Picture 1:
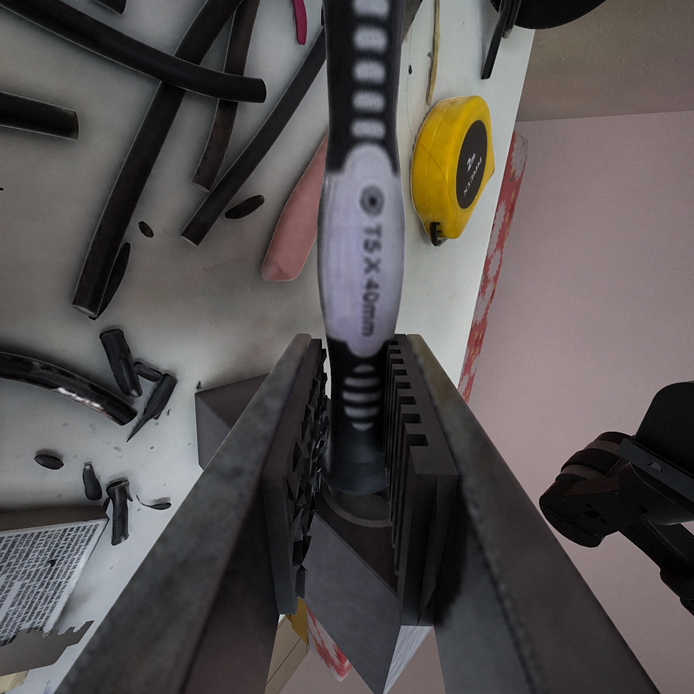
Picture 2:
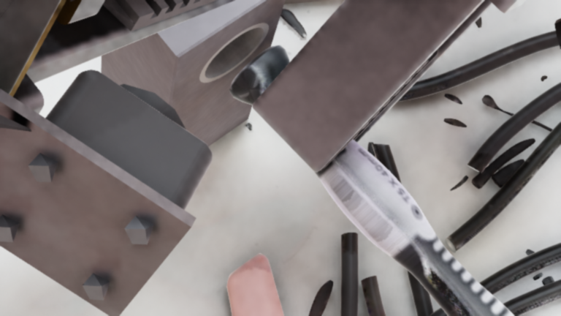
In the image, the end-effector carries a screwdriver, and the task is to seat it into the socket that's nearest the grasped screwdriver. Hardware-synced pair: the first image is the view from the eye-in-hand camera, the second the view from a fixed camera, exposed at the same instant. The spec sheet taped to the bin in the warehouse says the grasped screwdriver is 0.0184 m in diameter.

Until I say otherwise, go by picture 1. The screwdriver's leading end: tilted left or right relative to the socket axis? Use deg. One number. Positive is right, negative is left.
6
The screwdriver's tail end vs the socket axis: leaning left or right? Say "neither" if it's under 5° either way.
Left
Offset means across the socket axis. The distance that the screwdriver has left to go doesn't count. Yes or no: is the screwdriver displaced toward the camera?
Yes
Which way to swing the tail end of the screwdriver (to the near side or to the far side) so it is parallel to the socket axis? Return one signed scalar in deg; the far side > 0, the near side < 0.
1
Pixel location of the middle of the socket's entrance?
(368, 486)
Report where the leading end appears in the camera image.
(357, 469)
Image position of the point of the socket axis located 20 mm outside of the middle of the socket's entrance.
(380, 414)
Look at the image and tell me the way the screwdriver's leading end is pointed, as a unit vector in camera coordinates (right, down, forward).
[0.00, 0.93, 0.36]
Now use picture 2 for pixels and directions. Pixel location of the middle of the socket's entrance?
(234, 53)
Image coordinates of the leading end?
(251, 65)
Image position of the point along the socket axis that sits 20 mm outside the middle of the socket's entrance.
(282, 111)
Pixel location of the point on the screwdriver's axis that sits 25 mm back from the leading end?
(316, 135)
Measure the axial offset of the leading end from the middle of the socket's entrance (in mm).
4.7
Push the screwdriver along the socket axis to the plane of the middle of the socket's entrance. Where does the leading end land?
(240, 52)
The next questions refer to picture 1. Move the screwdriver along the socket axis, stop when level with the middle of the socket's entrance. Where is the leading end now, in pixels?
(355, 485)
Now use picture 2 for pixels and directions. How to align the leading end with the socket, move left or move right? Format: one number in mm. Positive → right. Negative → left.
-1.4
